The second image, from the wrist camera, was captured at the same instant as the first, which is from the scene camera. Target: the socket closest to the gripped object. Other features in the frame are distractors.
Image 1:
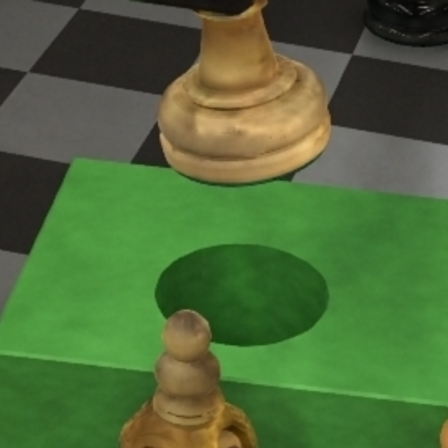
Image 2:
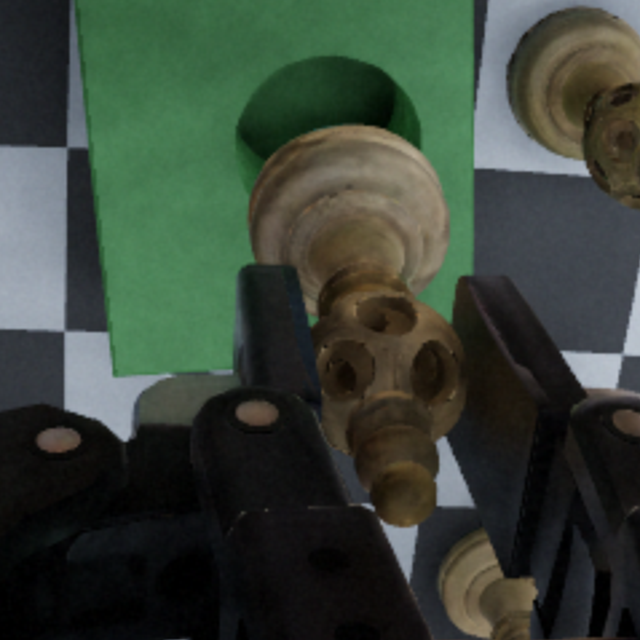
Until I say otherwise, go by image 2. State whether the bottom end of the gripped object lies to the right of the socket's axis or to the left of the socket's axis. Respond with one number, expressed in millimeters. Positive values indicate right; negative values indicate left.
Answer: -0.5
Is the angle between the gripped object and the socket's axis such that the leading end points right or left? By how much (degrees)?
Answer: Right, 3°
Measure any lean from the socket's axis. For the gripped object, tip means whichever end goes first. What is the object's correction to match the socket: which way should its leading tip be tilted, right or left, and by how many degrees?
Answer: Left, 3 degrees
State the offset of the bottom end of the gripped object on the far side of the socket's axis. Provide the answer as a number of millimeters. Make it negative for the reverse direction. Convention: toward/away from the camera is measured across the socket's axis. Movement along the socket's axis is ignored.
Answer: -0.2
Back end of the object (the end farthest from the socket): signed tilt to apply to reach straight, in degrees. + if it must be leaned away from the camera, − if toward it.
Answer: -8°
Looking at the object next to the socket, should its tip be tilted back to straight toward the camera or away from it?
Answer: Its tip should be tilted back away from the camera.
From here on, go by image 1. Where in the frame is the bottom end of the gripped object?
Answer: [247, 145]
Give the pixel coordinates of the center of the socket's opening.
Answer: [242, 293]
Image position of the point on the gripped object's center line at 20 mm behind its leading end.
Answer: [233, 37]
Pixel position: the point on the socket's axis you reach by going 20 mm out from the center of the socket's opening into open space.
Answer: [245, 200]
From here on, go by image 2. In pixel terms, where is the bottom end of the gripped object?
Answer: [344, 208]
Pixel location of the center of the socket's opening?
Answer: [328, 146]
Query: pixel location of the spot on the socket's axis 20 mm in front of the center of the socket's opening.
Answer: [341, 185]
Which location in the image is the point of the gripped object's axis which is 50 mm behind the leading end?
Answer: [383, 414]
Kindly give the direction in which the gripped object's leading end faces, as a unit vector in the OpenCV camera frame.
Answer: [-0.02, -0.59, 0.81]
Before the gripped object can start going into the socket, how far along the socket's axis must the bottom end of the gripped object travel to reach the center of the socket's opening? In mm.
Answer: 30.7 mm
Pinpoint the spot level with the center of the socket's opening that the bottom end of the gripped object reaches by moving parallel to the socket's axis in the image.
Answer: [325, 146]
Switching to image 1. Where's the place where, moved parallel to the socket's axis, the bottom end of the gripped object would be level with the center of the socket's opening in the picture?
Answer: [243, 291]
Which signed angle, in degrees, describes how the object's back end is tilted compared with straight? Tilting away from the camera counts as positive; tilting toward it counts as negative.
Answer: +2°
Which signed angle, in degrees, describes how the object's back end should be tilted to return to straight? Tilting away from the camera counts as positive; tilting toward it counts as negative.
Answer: -2°
